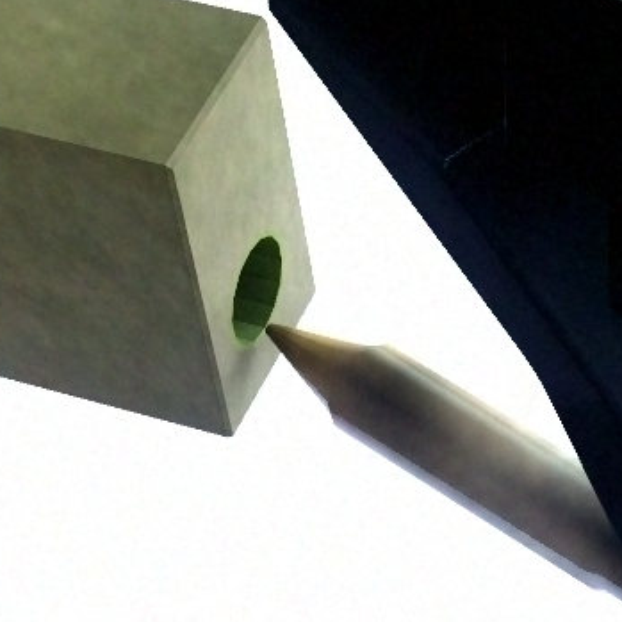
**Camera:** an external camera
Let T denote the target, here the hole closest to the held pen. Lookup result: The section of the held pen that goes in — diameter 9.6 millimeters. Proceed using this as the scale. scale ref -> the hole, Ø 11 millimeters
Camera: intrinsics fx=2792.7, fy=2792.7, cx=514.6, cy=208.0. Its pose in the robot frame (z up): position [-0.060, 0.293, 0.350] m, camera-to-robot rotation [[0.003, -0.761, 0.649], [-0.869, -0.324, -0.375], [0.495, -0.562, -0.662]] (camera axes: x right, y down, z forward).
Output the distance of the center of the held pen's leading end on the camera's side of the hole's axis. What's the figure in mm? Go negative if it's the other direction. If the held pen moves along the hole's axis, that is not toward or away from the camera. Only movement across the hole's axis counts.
-2.6
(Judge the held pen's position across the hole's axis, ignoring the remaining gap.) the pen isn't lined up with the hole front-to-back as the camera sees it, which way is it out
back, away from the camera
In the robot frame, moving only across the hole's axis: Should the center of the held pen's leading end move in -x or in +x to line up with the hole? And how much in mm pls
1.2 mm +x
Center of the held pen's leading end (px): (269, 328)
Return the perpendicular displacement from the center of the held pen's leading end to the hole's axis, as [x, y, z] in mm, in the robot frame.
[1.2, 2.0, 3.6]
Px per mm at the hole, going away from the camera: 3.9
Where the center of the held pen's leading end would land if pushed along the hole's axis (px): (258, 325)
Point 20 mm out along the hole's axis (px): (446, 337)
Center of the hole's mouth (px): (257, 290)
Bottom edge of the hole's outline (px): (243, 345)
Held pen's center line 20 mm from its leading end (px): (417, 419)
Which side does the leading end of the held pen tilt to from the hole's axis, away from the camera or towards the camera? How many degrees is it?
15° away
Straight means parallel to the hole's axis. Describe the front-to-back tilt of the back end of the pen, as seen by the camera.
Leaning toward the camera
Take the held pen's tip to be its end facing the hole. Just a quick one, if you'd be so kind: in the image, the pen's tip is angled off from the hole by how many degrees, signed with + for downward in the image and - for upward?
-14°
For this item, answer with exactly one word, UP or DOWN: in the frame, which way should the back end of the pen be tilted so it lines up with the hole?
UP
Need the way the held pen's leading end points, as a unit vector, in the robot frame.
[0.65, 0.58, -0.49]
